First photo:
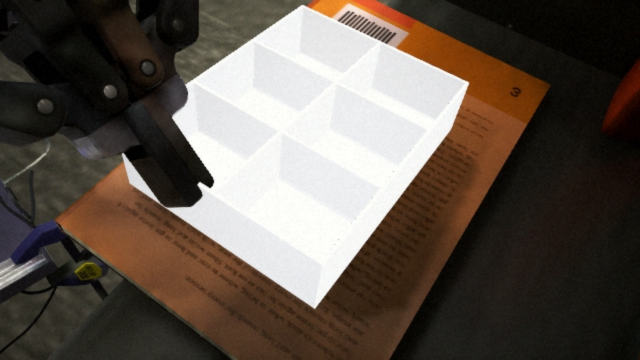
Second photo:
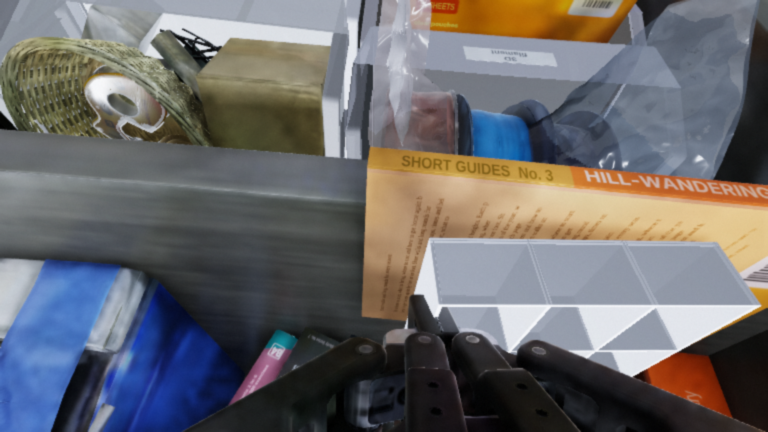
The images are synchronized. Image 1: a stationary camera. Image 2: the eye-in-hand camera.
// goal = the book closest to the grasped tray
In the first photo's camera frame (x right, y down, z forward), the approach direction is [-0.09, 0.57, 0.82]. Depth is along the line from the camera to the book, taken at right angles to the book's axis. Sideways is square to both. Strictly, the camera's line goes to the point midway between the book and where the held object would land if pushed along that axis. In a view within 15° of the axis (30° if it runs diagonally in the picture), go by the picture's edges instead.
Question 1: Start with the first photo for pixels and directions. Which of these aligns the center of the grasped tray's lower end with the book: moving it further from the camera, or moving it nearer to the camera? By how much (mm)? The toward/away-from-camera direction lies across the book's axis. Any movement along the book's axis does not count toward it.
further, 17.9 mm
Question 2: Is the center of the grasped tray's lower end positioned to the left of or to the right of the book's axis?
left
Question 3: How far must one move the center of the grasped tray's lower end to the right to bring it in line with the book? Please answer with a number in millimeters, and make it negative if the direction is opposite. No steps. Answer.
14.3
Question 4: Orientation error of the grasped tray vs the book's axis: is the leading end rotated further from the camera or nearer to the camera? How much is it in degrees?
nearer, 6°
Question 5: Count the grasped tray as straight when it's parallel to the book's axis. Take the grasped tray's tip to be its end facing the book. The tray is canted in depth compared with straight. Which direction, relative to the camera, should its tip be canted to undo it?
Away from the camera
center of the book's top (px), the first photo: (338, 141)
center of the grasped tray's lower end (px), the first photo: (304, 154)
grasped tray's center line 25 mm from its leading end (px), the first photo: (310, 111)
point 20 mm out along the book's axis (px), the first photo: (343, 113)
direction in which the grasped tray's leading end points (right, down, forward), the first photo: [-0.11, 0.65, 0.75]
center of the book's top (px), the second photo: (572, 283)
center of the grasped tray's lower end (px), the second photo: (534, 293)
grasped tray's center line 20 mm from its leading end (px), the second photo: (546, 333)
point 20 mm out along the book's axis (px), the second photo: (581, 321)
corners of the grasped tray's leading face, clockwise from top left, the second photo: (428, 237), (716, 240), (604, 330), (403, 330)
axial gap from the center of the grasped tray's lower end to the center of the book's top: 9.8 mm
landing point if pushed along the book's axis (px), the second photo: (531, 274)
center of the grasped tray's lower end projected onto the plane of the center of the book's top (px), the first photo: (303, 167)
